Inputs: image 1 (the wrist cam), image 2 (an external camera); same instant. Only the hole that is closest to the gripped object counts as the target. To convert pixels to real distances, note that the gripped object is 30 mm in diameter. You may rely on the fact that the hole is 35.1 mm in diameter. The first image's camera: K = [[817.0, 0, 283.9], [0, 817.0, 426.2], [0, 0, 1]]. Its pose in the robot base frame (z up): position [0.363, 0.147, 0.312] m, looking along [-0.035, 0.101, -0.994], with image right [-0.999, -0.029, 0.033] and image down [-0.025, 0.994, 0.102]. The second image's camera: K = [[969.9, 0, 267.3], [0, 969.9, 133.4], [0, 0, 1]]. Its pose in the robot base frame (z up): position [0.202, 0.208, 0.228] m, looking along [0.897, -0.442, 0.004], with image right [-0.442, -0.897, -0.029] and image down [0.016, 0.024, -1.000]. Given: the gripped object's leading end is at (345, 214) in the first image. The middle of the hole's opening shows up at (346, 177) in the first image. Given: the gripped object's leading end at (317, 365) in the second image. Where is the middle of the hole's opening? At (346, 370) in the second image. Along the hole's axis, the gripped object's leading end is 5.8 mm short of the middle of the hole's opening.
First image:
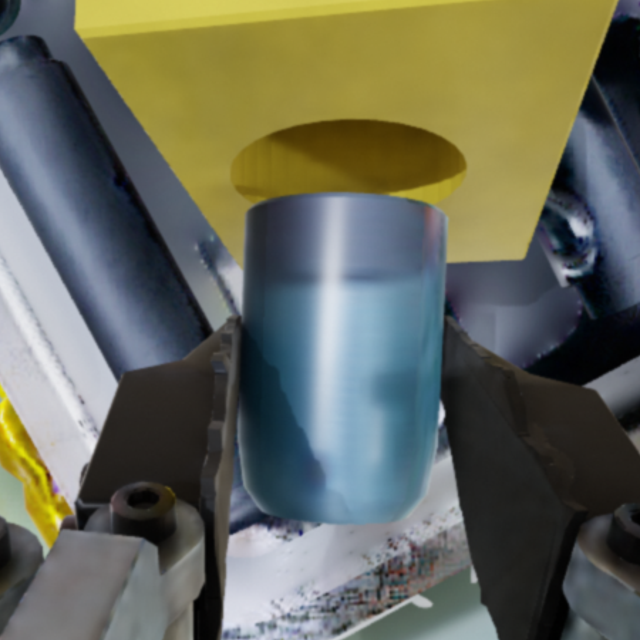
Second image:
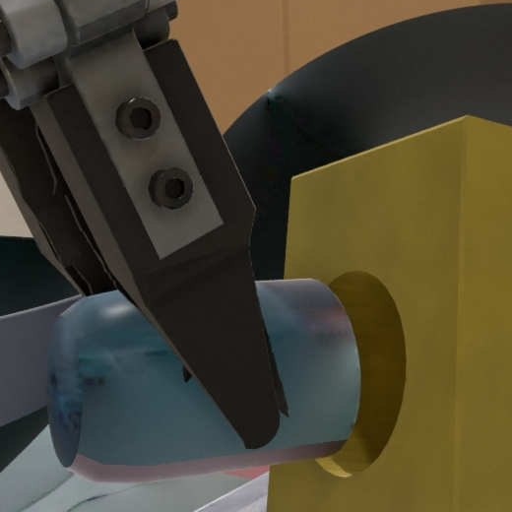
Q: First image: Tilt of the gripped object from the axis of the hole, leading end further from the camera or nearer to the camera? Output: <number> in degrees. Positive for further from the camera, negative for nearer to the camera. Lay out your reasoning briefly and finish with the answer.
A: If it were straight, the gripped object would be seen about 68° from end-on
It's seen about 79° from end-on
Its back end leans 79 - 68 = 11° further from the camera, so its leading end points nearer to the camera
=> -11

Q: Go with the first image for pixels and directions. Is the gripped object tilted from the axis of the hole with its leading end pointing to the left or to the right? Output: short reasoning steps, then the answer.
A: Leading end at (345, 214)
30 mm back along its center line: (337, 415)
If it were straight, that would be at (345, 414)
The difference has a component of 7.9 px to the left
At about 6.79 px/mm, that's 7.9 / 6.79 = 1.2 mm
Its back end leans asin(1.2 / 30) = 2° that way, so its leading end points to the right
=> right

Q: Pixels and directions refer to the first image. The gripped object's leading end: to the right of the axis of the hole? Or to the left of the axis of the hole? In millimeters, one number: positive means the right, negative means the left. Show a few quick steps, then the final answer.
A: Leading end at (345, 214), hole at (346, 177)
Gap along the axis ≈ 5.8 mm
Pushed straight in, it lands at (345, 177)
Its miss has a component of 1.0 px to the left
Scale that way ≈ 6.69 px/mm
Offset = 1.0 / 6.69 = 0.1 mm
=> -0.1

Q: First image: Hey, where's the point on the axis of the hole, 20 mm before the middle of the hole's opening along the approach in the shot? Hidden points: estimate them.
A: (346, 307)

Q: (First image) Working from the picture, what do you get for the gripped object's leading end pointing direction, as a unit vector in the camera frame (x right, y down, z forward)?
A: [0.04, -1.00, -0.06]

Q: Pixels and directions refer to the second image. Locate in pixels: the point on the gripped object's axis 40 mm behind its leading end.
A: (91, 388)

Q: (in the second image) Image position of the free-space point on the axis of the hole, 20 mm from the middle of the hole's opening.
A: (245, 359)

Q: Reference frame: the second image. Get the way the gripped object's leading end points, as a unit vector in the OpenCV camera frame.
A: [0.90, 0.02, 0.43]

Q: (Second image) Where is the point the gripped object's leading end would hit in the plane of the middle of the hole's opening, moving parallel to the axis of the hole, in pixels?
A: (345, 369)

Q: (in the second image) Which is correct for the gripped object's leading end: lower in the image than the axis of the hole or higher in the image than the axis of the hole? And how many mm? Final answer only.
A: higher, 0.2 mm

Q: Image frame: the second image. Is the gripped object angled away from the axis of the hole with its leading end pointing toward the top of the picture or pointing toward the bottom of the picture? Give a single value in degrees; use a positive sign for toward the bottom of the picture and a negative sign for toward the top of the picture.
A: -10

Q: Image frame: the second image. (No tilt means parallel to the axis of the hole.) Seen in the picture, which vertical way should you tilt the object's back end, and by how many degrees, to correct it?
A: Up, 10°
